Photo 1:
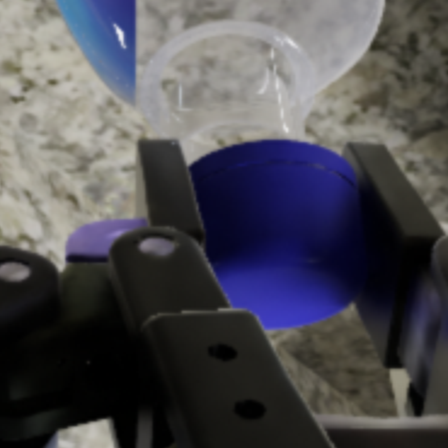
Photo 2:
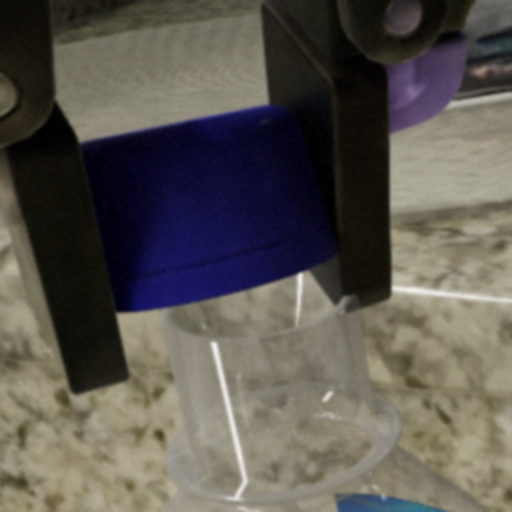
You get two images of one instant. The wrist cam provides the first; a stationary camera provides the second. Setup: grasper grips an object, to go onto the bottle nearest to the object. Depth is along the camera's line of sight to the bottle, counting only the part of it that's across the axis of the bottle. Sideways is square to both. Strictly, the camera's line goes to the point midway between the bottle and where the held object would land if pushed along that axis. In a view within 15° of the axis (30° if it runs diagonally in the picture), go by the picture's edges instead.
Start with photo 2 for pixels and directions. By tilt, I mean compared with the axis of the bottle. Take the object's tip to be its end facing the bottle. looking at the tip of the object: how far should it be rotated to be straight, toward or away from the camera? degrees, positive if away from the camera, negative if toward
+13°
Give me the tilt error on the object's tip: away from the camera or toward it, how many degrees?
Toward the camera, 13°
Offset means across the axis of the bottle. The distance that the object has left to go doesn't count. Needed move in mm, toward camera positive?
-2 mm
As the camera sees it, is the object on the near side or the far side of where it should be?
the near side
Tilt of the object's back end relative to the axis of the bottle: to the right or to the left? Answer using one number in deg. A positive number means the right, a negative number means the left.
-5
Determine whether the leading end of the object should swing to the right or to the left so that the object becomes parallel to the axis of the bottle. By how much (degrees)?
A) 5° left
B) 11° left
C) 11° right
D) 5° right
A
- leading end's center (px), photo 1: [263, 189]
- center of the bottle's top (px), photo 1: [234, 171]
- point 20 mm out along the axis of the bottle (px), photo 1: [243, 261]
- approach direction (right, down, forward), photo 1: [0.02, -0.69, 0.73]
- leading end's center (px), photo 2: [223, 278]
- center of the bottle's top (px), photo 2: [260, 301]
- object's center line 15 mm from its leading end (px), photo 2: [188, 162]
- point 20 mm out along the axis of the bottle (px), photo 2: [232, 154]
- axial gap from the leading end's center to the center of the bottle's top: 5 mm
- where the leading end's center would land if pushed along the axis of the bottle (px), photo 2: [229, 311]
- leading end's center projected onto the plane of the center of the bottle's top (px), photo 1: [261, 169]
